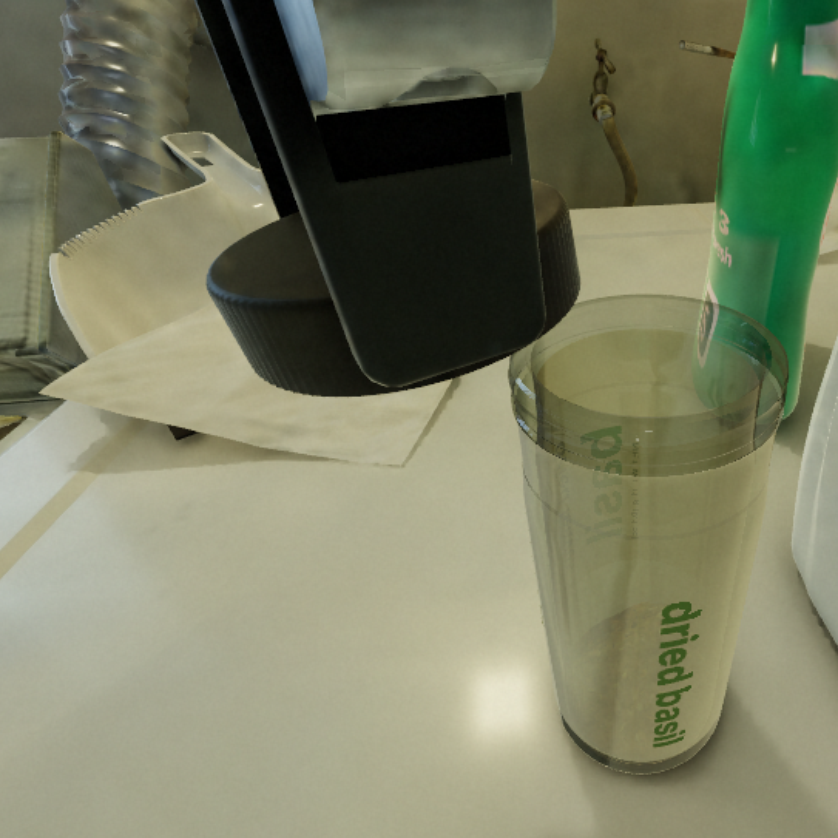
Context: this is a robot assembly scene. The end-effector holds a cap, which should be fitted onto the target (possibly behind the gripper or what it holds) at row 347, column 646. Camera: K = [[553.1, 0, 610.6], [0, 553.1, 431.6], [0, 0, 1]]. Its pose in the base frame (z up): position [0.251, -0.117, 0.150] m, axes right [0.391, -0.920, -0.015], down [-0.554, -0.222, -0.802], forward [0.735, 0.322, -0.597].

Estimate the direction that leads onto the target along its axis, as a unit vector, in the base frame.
[0.00, 0.00, -1.00]
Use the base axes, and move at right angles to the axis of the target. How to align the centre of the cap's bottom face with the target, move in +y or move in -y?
-y
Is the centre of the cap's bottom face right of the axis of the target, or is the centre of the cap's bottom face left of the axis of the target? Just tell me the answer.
left
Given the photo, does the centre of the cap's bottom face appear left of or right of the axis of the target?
left
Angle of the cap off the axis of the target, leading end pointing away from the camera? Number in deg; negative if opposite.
1
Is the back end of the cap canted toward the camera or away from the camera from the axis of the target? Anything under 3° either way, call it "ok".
ok
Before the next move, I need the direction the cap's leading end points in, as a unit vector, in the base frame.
[0.07, -0.07, -0.99]
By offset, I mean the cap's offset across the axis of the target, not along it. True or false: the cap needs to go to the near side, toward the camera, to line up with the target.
True
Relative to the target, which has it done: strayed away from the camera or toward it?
away
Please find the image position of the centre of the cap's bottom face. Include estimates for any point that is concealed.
[422, 305]
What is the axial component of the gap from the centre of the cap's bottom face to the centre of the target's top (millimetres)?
6.8 mm
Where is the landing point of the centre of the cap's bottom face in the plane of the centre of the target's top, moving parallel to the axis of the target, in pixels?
[431, 343]
